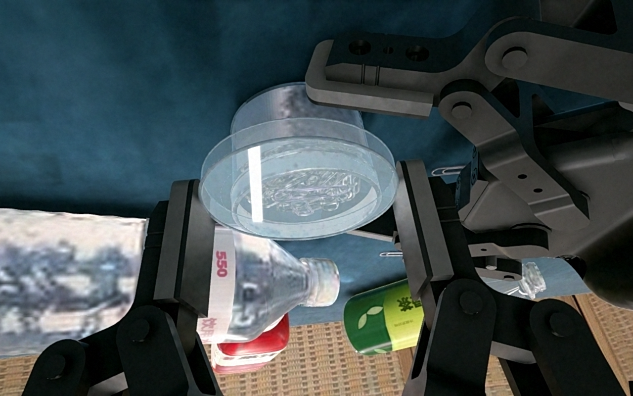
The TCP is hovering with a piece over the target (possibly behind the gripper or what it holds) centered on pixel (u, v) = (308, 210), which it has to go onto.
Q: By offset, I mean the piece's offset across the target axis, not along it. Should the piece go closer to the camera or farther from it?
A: Farther
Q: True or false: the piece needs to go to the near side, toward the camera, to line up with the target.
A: False
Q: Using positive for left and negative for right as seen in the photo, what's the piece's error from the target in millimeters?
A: +2 mm
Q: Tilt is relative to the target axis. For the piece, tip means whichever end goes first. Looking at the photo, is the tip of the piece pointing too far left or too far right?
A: It's pointing too far right.
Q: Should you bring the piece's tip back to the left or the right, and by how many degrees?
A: The left, 3°
